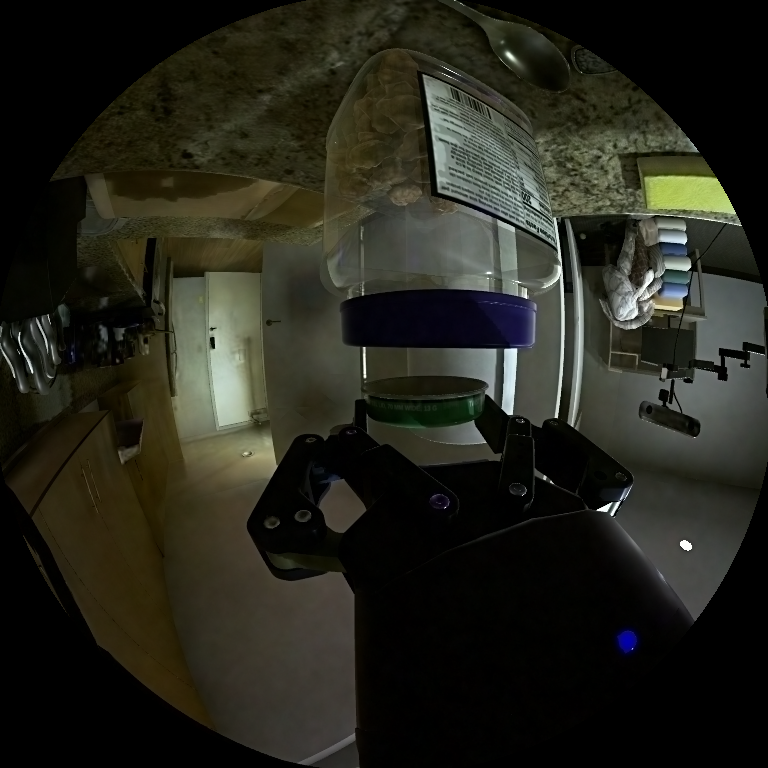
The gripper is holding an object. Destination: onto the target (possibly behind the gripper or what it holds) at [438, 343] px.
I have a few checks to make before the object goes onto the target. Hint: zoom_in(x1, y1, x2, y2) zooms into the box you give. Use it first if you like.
zoom_in(210, 210, 640, 640)
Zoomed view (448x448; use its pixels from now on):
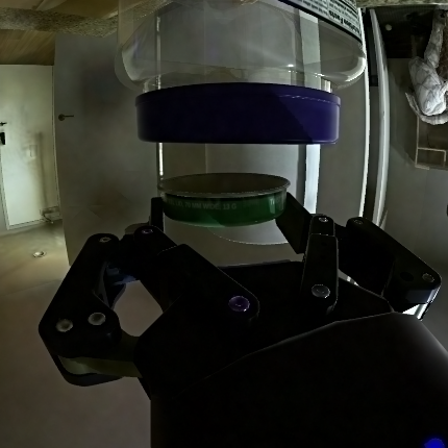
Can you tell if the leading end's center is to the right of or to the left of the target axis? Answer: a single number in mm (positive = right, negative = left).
-8.1
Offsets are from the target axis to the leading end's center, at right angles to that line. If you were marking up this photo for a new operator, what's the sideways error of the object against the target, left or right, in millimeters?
Left, 8.1 mm
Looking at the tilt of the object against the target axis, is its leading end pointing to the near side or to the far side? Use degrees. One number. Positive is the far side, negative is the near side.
1
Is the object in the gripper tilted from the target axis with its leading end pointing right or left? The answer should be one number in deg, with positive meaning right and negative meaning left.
-2
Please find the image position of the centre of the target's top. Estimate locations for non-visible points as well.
x=237, y=139
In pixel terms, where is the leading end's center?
x=223, y=180
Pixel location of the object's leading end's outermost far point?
x=225, y=172
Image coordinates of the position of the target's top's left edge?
x=143, y=140
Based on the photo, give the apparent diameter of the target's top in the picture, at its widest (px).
197
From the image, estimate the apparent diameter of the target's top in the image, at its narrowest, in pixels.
8
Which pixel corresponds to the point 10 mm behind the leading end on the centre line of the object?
x=223, y=198
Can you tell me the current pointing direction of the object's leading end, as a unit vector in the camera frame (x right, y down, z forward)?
[-0.04, -0.99, -0.15]
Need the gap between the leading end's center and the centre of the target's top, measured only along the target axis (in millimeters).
22.9
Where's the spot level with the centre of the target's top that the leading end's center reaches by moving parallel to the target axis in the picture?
x=223, y=139
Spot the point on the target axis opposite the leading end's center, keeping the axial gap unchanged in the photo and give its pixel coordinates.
x=237, y=178
